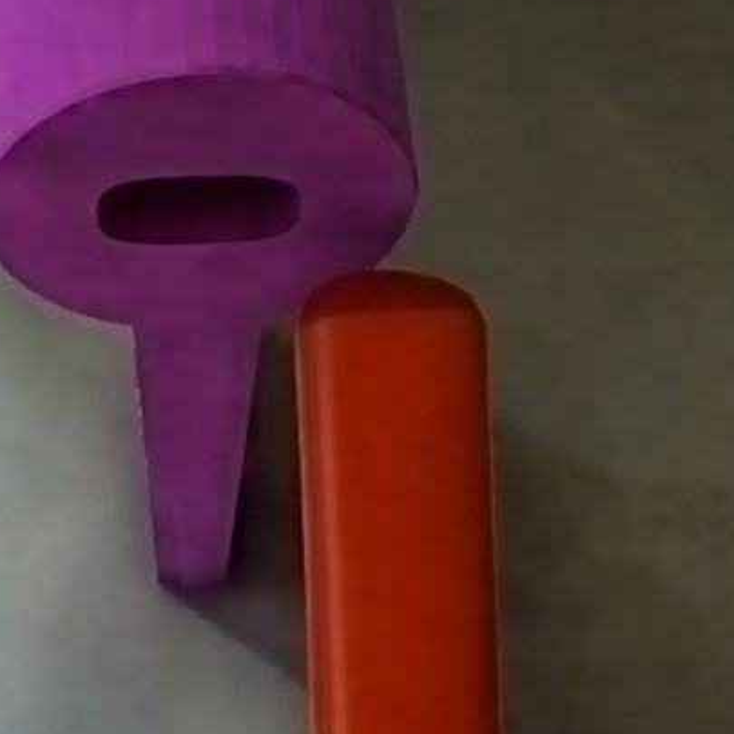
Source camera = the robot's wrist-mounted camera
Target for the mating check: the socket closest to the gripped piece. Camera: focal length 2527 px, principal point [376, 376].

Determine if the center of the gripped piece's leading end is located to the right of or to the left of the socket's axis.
right
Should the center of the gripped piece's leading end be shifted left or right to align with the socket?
left
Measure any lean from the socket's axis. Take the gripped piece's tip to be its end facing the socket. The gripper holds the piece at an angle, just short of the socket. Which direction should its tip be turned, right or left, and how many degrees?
Left, 4 degrees
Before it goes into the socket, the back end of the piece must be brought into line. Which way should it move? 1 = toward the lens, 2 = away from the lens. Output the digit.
2
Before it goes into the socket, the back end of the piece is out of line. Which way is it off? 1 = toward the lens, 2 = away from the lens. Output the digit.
1
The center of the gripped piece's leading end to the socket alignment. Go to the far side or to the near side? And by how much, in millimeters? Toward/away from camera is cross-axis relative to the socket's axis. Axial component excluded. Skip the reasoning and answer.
near side, 4 mm
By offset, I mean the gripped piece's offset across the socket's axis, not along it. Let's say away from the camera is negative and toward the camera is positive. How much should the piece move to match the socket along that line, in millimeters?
+4 mm
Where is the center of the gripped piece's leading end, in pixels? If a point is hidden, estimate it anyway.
[389, 283]
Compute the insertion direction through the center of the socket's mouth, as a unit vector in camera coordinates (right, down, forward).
[-0.10, -0.85, 0.52]
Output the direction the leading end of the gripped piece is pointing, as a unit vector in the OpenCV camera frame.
[-0.03, -0.81, 0.58]
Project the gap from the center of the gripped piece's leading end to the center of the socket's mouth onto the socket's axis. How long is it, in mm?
7 mm
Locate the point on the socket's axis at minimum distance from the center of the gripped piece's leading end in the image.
[205, 278]
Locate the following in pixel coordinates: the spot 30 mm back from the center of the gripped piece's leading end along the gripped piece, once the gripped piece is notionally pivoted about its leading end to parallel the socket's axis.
[427, 585]
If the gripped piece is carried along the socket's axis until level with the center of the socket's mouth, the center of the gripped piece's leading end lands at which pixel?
[380, 217]
